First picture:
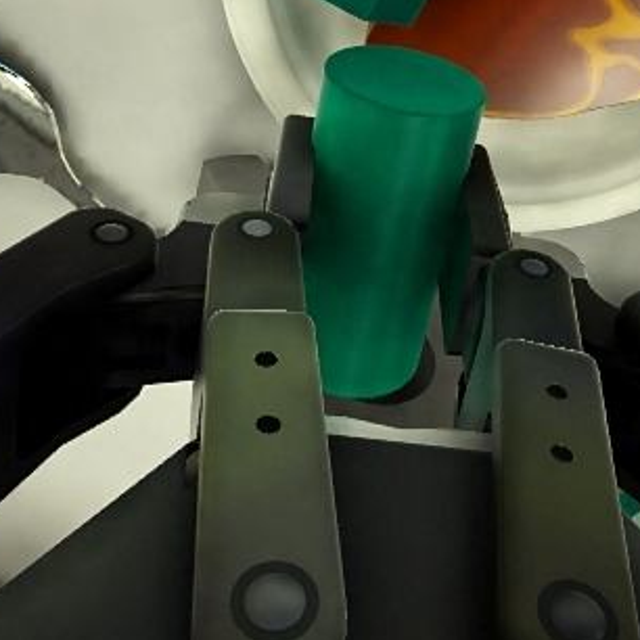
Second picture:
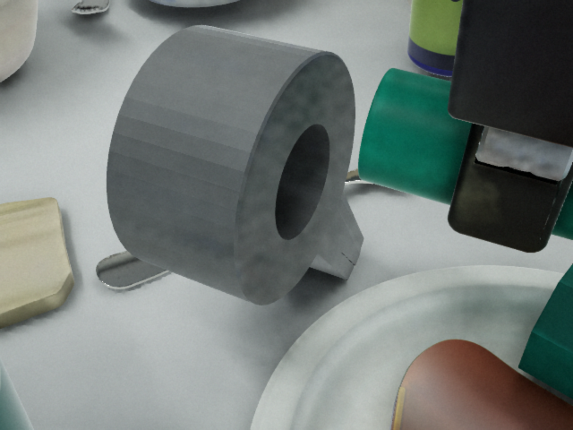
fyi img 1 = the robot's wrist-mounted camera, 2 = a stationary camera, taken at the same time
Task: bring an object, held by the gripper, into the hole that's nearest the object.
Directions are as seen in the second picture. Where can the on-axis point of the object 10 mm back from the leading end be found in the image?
(415, 134)
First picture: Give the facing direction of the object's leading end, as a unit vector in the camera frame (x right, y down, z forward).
[-0.19, 0.89, 0.42]
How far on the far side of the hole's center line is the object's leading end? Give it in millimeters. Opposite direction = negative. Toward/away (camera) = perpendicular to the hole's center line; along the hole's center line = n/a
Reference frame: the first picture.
-19.1
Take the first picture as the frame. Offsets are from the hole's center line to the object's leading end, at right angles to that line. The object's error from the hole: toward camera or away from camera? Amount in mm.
Toward camera, 19.1 mm.
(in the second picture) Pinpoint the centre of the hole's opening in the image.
(304, 182)
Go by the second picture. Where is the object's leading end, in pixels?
(376, 124)
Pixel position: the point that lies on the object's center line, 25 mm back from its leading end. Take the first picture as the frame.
(370, 244)
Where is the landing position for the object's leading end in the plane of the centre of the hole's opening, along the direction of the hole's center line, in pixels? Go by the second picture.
(318, 109)
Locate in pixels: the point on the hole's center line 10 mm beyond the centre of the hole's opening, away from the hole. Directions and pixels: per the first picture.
(381, 316)
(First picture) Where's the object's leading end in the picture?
(348, 348)
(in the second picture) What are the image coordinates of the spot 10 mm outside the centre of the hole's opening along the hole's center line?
(338, 193)
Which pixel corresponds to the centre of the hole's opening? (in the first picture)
(369, 349)
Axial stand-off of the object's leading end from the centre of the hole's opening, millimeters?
16.0 mm
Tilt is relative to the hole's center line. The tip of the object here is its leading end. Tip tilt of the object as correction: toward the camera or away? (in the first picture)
As correction, the tip should be tilted 3° away from the camera.
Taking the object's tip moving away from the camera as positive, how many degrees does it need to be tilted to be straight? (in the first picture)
3°
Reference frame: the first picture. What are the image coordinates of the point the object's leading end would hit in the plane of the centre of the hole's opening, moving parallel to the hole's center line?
(328, 402)
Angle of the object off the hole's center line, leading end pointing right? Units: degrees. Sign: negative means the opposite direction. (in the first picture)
6
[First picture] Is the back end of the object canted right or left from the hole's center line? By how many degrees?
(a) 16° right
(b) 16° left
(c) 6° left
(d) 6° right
c
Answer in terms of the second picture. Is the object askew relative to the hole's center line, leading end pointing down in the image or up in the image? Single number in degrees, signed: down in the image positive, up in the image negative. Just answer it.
0
